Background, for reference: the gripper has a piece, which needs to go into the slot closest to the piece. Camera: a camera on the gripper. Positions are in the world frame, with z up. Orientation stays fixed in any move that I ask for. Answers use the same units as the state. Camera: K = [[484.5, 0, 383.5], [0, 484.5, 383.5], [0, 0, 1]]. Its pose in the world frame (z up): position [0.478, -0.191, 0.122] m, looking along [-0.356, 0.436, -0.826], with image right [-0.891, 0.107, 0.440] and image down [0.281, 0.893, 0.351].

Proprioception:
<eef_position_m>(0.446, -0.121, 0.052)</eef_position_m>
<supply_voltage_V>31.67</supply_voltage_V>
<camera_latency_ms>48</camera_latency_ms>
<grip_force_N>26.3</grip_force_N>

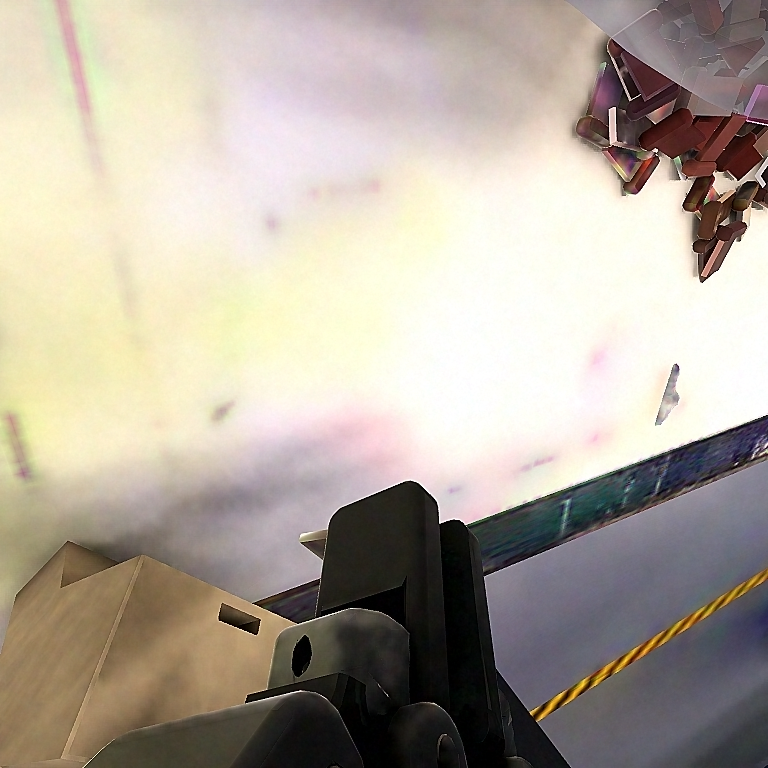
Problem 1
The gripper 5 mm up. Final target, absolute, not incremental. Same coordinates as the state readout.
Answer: (0.446, -0.121, 0.057)
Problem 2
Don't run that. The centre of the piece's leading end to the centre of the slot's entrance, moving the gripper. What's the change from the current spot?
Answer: (0.019, 0.009, 0.001)
